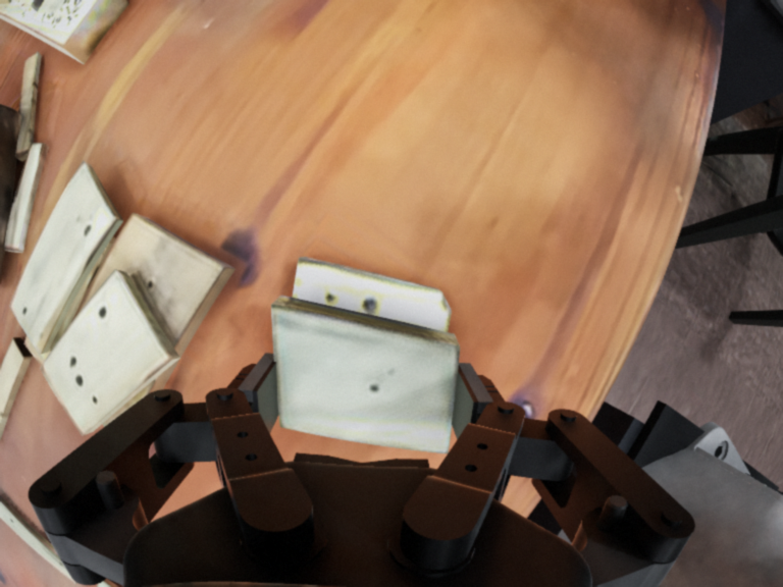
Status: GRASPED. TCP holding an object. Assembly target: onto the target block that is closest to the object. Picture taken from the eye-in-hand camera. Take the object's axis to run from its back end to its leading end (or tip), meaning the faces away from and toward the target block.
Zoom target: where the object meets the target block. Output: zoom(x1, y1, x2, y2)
zoom(160, 170, 540, 550)
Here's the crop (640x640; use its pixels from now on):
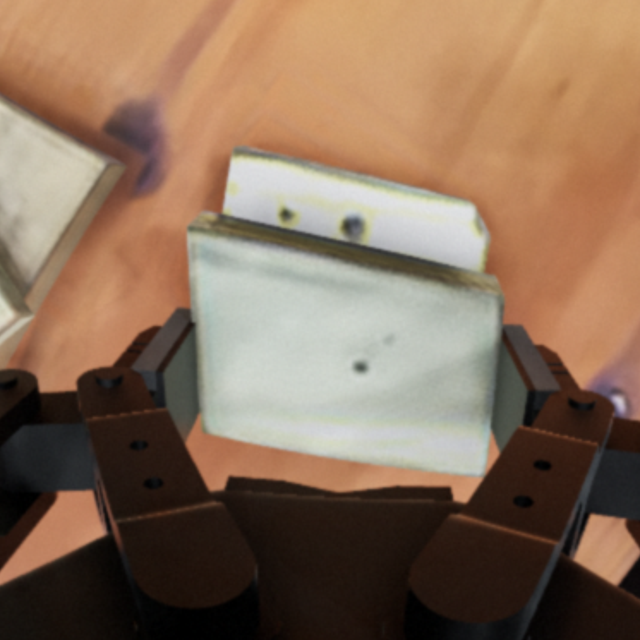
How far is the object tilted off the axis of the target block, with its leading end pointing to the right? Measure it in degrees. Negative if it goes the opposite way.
-1
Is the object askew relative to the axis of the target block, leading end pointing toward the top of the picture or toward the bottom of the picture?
Up
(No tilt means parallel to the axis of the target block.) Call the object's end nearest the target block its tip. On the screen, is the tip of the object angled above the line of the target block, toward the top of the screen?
Yes
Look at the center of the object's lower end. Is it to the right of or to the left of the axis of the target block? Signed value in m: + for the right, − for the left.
-0.001
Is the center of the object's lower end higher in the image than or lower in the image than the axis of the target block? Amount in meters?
Lower, 0.020 m
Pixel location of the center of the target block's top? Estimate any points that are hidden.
(350, 252)
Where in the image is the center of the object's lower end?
(346, 339)
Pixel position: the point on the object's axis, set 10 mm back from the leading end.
(345, 355)
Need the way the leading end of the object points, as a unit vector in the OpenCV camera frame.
[-0.04, -0.15, 0.99]
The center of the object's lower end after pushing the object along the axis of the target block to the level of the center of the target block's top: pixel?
(347, 333)
